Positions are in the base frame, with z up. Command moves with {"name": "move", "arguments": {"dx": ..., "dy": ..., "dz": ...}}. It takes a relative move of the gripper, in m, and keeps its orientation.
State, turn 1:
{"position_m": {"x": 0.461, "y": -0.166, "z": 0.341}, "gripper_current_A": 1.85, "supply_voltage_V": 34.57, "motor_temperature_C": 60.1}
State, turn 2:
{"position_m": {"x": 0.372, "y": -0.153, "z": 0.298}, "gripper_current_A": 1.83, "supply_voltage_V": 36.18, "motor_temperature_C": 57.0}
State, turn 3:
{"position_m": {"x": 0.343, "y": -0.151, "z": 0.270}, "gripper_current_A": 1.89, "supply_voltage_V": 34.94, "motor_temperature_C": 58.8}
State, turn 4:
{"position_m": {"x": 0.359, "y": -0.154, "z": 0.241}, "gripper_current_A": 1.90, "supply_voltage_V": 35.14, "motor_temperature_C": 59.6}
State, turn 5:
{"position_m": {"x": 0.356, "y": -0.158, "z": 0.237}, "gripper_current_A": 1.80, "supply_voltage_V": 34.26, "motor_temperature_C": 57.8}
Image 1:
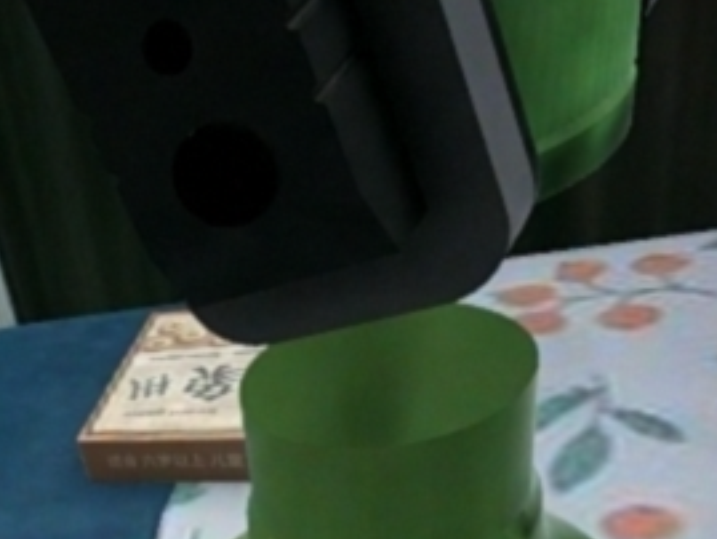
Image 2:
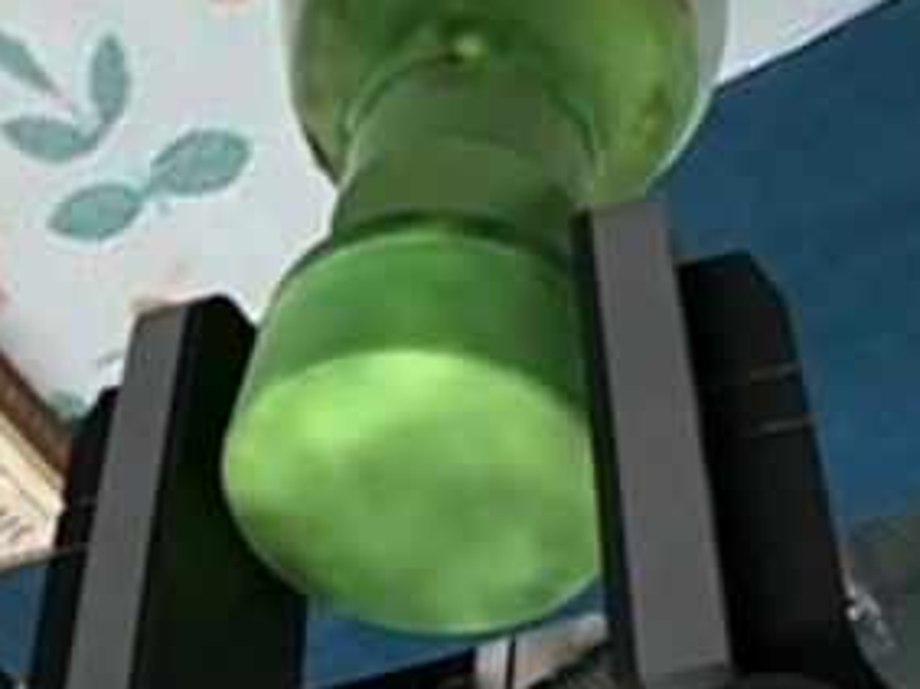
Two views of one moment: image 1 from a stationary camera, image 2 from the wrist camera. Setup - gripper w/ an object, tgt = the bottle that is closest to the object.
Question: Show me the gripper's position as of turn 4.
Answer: {"x": 0.359, "y": -0.154, "z": 0.241}

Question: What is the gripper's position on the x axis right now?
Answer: 0.356 m

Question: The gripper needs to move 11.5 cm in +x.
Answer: {"name": "move", "arguments": {"dx": 0.115, "dy": 0.000, "dz": 0.000}}
